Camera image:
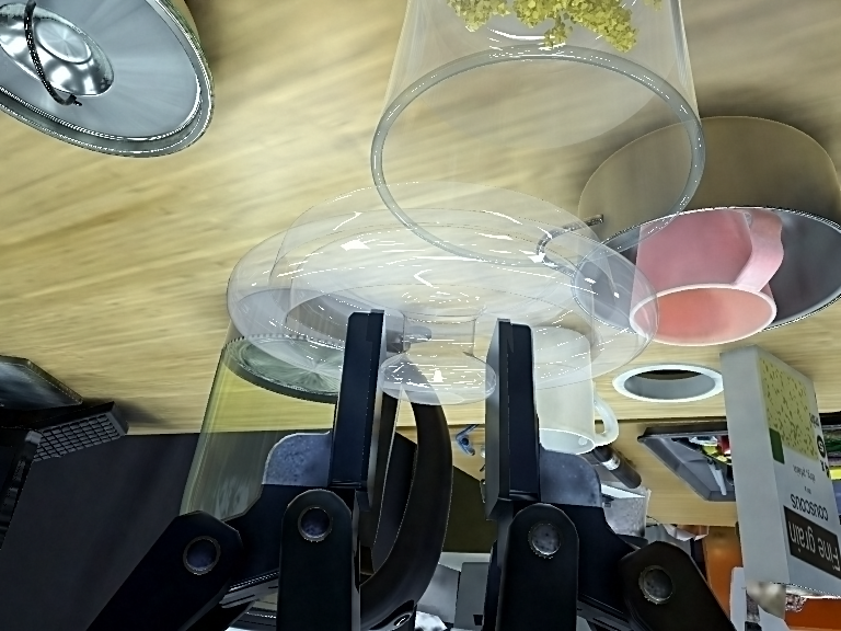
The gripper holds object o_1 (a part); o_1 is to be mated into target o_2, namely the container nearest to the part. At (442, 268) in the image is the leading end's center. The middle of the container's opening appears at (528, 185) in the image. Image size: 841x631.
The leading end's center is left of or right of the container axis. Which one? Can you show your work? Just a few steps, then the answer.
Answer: Leading end at (442, 268), container at (528, 185)
Gap along the axis ≈ 36.2 mm
Pushed straight in, it lands at (457, 144)
Its miss has a component of 74.6 px left
Scale that way ≈ 3.86 px/mm
Offset = 74.6 / 3.86 = 19.3 mm
Answer: Left
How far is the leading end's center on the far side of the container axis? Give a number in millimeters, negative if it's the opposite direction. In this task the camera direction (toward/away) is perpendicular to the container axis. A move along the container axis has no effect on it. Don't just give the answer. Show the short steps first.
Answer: Leading end at (442, 268), container at (528, 185)
Gap along the axis ≈ 36.2 mm
Pushed straight in, it lands at (457, 144)
Its miss has a component of 35.9 px closer to the camera
Scale that way ≈ 2.58 px/mm
Offset = 35.9 / 2.58 = 13.9 mm
Answer: -13.9
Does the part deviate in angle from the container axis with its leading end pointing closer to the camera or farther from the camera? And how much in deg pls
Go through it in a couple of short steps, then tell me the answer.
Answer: Leading end at (442, 268)
20 mm back along its center line: (438, 352)
If it were straight, that would be at (432, 349)
The difference has a component of 3.6 px farther from the camera
At about 1.86 px/mm, that's 3.6 / 1.86 = 1.9 mm
Its rear end leans asin(1.9 / 20) = 5° that way, so its leading end points closer to the camera
Answer: Closer, 5 degrees
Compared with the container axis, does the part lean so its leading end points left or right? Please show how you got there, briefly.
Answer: Leading end at (442, 268)
20 mm back along its center line: (438, 352)
If it were straight, that would be at (432, 349)
The difference has a component of 5.3 px right
At about 4.71 px/mm, that's 5.3 / 4.71 = 1.1 mm
Its rear end leans asin(1.1 / 20) = 3° that way, so its leading end points left
Answer: Left
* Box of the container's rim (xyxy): [380, 60, 692, 264]
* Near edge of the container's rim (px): (549, 60)
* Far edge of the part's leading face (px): (445, 322)
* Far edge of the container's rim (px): (515, 264)
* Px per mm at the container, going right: 3.8
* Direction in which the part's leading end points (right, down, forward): [0.06, -0.93, 0.35]
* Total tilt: 6 degrees
